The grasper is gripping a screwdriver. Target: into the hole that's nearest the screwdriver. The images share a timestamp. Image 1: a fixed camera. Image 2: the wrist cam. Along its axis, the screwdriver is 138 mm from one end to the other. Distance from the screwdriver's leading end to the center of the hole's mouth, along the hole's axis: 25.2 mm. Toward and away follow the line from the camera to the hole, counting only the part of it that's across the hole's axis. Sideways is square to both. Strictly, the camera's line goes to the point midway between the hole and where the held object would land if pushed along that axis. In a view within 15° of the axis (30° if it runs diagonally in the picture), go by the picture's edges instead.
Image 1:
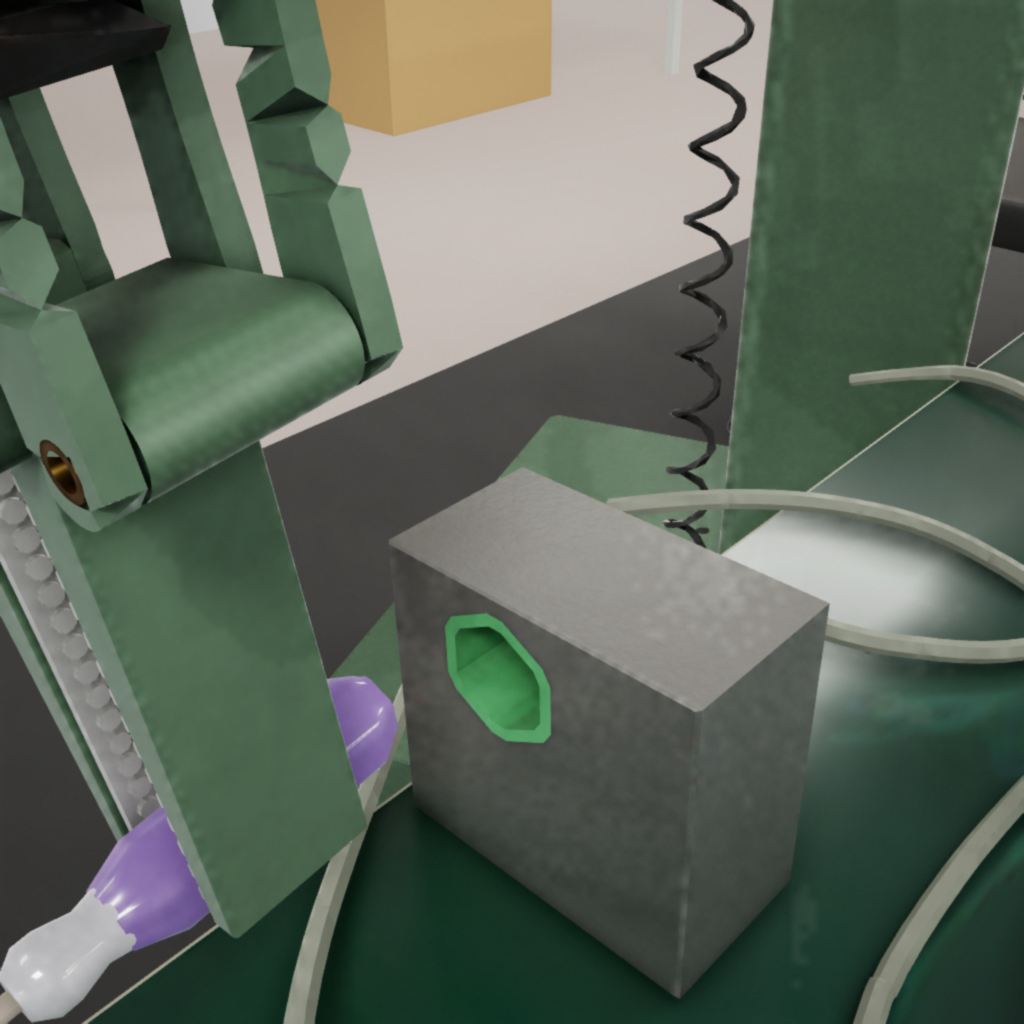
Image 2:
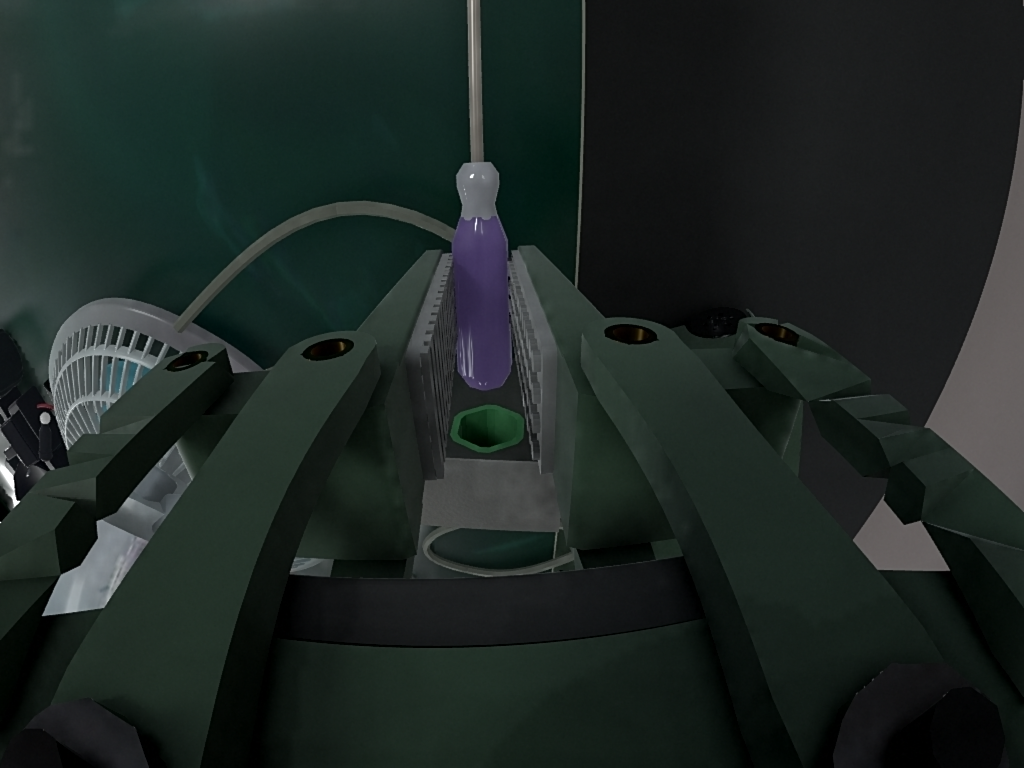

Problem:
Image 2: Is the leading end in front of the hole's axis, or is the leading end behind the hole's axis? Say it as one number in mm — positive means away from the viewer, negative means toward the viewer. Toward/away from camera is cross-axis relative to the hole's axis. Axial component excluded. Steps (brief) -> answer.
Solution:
Image 2: leading end at (486, 382), hole at (487, 427)
Image 1: leading end at (374, 701), hole at (496, 679)
Let g be the gap along the axis, d the offset away from image 2's camera, and s the offset to the right in image 2
s ≈ 0.0 mm
In image 2 it looks 13.1 mm out along the axis: 0.78 g + 0.63 d = 13.1
In image 1 it looks -7.8 mm across the axis (down is positive): 0.74 d - 0.67 s = -7.8
Solving: g = 25.3 mm, d = -10.5 mm
Answer: -10.5
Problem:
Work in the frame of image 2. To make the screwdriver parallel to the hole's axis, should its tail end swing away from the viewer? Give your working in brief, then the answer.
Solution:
Leading end at (486, 382)
50 mm back along its center line: (478, 208)
If it were straight, that would be at (481, 211)
The difference has a component of 4.9 px away from the viewer
At about 0.75 px/mm, that's 4.9 / 0.75 = 6.5 mm
Its tail end leans asin(6.5 / 50) = 7° that way, so its leading end points toward the viewer
Answer: No
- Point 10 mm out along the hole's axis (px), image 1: (454, 708)
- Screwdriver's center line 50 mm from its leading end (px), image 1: (96, 932)
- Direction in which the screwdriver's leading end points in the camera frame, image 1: [0.66, -0.51, 0.55]
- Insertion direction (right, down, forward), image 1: [0.69, -0.40, 0.61]
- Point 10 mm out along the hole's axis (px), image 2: (486, 403)
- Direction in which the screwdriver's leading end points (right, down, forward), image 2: [0.02, 0.90, 0.43]
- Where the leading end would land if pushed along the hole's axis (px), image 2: (488, 447)
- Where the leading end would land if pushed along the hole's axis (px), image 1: (489, 627)
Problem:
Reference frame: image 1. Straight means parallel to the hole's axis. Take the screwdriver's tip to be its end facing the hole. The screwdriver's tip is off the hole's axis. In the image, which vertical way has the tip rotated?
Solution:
Up
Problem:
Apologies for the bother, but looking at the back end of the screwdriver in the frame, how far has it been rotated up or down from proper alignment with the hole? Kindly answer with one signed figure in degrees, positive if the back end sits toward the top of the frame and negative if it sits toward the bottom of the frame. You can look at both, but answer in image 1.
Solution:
-6°
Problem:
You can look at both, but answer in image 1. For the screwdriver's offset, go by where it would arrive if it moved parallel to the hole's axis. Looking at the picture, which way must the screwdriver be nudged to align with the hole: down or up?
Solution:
Down
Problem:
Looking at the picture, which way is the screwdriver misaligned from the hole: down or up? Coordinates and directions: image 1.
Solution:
Up
